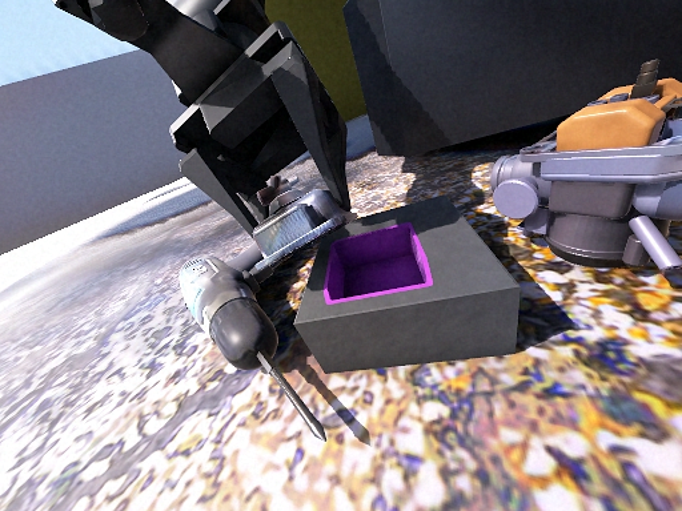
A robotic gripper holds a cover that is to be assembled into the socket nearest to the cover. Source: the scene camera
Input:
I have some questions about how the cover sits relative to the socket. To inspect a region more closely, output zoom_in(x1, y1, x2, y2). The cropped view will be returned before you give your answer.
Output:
zoom_in(200, 60, 510, 370)
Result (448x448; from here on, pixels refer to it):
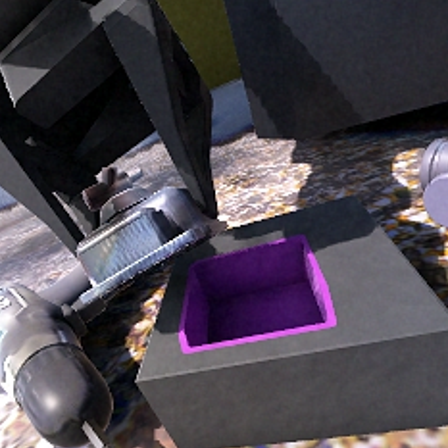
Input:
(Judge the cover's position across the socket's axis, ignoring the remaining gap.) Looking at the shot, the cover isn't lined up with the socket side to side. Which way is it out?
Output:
Left
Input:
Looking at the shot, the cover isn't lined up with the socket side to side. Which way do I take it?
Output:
Right
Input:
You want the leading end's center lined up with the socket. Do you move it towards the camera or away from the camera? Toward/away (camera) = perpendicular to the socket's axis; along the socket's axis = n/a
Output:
towards
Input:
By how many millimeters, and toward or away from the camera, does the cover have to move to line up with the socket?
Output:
10.4 mm toward the camera.
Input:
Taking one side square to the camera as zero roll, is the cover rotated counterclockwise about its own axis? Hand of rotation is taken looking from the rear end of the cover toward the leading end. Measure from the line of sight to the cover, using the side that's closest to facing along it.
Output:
no
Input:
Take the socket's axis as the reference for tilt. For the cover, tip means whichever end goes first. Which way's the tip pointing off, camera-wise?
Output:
Toward the camera.
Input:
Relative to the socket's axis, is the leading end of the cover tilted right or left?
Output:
right
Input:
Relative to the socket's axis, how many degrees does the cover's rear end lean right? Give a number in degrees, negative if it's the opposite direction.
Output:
-8.3
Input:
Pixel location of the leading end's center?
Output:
(165, 264)
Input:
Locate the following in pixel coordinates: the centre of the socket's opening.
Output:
(247, 285)
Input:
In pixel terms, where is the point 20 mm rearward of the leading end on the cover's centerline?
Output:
(143, 226)
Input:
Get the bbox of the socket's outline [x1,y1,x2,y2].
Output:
[174, 236, 332, 350]
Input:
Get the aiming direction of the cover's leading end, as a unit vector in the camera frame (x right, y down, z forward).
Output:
[0.49, 0.87, 0.08]
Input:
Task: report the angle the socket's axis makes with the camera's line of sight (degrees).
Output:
57.2
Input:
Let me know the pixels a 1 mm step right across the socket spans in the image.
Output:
2.2
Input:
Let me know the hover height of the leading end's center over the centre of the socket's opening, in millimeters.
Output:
20.2
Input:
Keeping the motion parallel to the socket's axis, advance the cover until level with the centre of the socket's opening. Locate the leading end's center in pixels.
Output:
(180, 299)
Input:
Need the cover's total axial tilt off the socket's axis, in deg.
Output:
26.5
